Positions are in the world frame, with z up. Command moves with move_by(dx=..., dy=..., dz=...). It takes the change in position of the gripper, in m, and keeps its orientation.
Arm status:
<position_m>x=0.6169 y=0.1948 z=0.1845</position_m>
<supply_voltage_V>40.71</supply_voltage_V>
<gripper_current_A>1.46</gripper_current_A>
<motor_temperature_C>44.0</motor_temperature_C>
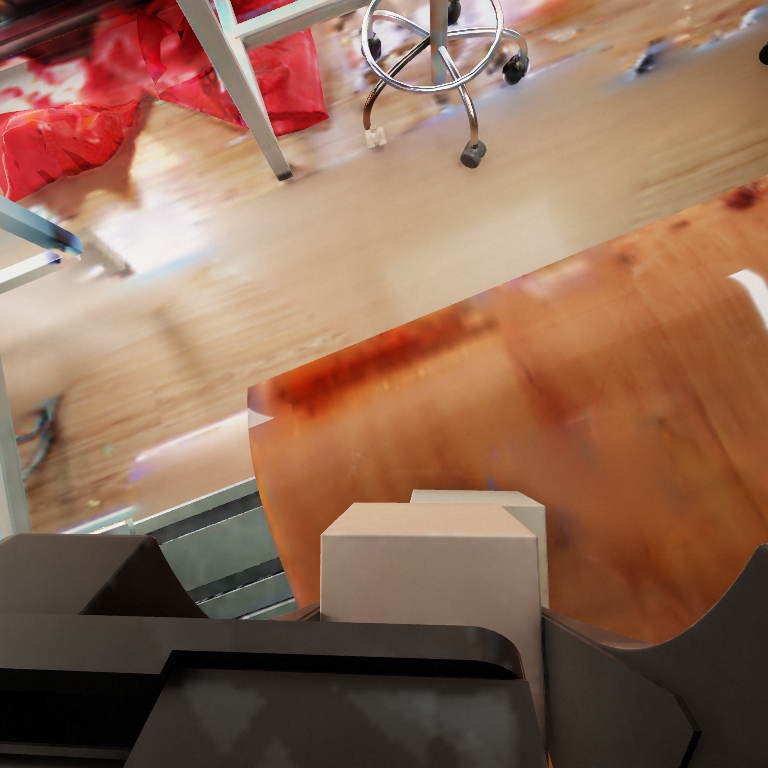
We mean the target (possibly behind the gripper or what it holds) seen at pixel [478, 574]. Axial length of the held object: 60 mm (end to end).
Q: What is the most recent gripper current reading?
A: 1.46 A
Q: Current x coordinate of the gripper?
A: 0.6169 m
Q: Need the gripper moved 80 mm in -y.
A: move_by(dx=0.0000, dy=-0.0800, dz=0.0000)
